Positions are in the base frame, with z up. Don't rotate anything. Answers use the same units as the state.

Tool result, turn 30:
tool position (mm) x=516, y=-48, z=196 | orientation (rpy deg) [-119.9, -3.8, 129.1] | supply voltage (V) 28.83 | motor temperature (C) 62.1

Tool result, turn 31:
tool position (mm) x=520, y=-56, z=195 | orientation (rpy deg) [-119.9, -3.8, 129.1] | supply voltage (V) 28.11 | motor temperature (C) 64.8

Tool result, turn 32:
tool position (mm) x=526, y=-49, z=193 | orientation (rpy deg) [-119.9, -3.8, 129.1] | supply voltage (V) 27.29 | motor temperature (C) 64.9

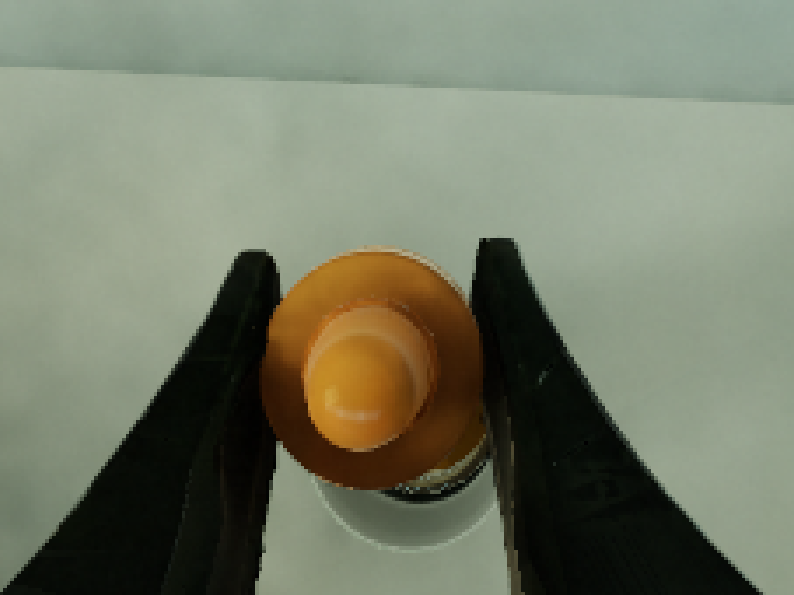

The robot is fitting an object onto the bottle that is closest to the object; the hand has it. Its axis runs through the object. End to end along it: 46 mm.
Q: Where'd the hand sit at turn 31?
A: x=520, y=-56, z=195

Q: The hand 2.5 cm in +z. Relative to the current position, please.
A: x=0, y=0, z=25

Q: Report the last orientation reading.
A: [-119.9, -3.8, 129.1]
